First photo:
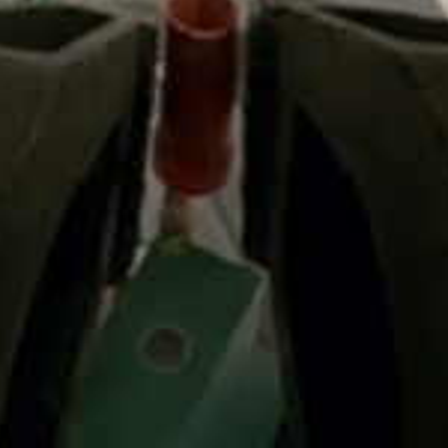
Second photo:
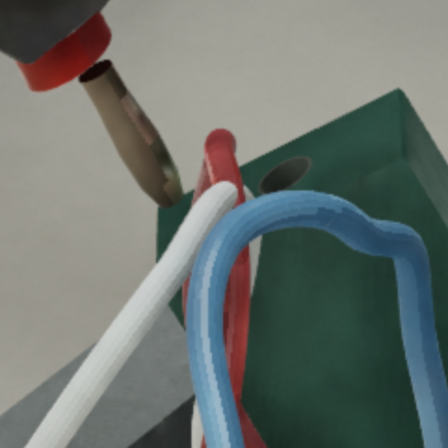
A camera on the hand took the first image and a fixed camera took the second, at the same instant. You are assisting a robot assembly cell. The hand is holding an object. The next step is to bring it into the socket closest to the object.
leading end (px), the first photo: x=173, y=248
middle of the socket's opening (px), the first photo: x=164, y=347
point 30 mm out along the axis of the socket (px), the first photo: x=175, y=199
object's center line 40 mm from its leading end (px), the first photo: x=192, y=43
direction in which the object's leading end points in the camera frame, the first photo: [-0.07, 0.68, 0.73]
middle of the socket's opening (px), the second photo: x=284, y=175
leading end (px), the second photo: x=172, y=201
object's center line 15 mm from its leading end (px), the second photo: x=95, y=65
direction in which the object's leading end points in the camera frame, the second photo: [0.43, 0.80, 0.41]
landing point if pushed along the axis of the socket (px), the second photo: x=196, y=239
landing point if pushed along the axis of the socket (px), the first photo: x=171, y=268

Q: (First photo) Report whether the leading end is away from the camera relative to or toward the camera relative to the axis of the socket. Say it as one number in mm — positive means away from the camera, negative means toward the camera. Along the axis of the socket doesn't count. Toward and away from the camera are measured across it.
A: 10

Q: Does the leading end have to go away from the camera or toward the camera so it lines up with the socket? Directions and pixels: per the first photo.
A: toward

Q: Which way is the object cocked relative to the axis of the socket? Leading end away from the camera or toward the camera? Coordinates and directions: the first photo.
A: away

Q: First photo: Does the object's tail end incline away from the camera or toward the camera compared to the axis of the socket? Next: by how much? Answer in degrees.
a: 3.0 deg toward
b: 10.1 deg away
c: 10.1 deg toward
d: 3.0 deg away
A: a

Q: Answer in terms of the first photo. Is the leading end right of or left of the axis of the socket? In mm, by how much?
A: 0 mm
